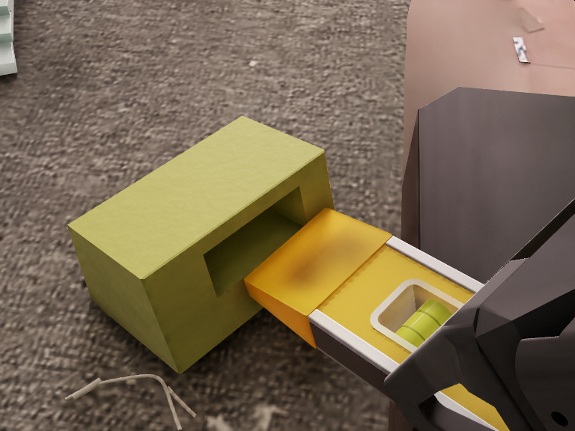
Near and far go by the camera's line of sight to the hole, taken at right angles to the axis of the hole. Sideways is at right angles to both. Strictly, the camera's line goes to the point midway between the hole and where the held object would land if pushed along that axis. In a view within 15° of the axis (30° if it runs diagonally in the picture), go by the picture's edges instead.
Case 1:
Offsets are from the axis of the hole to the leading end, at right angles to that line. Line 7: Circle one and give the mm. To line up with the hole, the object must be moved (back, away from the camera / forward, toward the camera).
Forward, toward the camera, 14 mm
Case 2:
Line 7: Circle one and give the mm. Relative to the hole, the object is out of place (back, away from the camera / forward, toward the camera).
Back, away from the camera, 14 mm
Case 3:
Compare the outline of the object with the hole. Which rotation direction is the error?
Counterclockwise
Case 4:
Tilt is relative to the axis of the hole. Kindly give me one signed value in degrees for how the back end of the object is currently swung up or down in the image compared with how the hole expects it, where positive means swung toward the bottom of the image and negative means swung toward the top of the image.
+2°
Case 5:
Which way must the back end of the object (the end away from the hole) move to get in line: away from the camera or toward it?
Toward it
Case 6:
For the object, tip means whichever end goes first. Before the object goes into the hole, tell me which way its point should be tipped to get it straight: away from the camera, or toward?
Away
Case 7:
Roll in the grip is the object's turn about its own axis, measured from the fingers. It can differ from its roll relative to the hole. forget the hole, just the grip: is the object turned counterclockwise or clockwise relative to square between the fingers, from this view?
counterclockwise
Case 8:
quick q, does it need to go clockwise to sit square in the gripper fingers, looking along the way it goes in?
yes
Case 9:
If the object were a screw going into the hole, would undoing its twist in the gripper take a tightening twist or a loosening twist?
It would take a tightening twist of 6 degrees.
